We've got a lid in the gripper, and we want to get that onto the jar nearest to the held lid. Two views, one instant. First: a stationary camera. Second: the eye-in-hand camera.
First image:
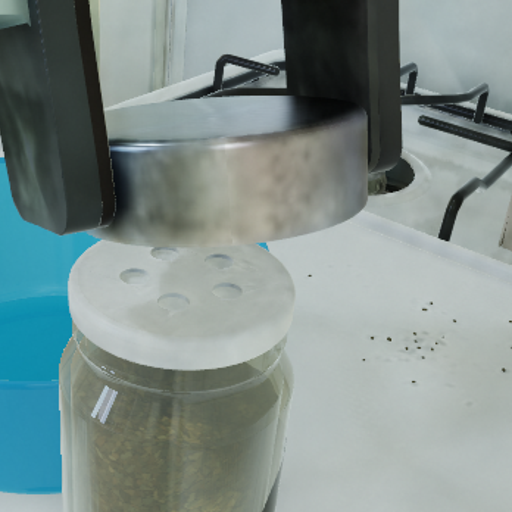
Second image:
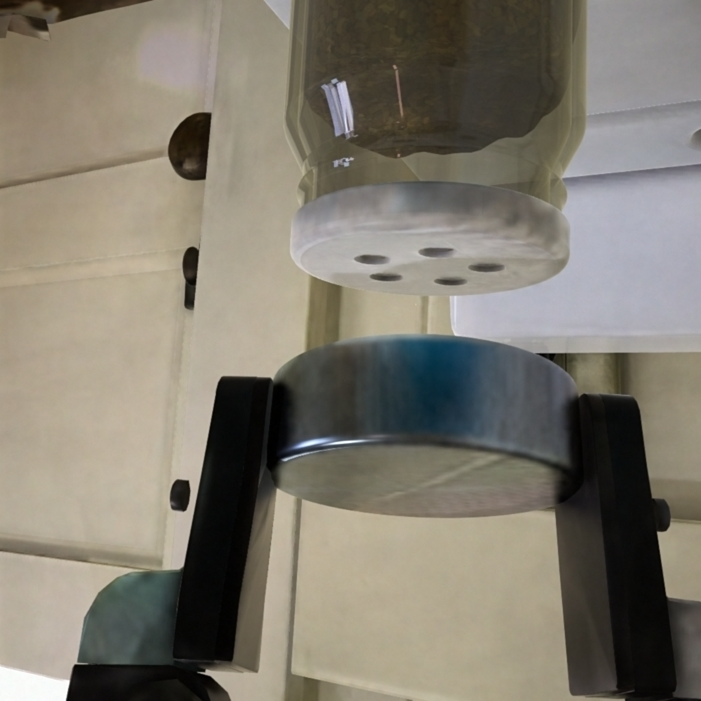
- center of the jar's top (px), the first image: (184, 275)
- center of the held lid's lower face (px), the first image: (221, 207)
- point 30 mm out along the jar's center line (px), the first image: (194, 107)
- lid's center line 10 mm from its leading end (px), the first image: (216, 141)
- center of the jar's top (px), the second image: (426, 268)
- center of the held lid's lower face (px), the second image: (421, 394)
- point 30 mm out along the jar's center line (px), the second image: (418, 484)
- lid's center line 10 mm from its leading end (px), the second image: (420, 460)
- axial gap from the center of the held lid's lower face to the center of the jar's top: 17.1 mm
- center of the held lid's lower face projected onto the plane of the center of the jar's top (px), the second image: (425, 282)
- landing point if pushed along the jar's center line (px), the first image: (213, 300)
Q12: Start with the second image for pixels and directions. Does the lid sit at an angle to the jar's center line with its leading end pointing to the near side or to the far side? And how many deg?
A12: far side, 15°
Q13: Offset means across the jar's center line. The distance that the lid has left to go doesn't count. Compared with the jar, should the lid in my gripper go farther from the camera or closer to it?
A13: It should go closer to the camera.
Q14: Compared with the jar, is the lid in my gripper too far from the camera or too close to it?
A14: It's too far from the camera.
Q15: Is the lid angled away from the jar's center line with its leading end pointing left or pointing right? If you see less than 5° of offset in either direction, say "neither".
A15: neither
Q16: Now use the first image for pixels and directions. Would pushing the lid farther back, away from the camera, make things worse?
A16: No
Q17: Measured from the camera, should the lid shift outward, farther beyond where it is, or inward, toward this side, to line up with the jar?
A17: Outward
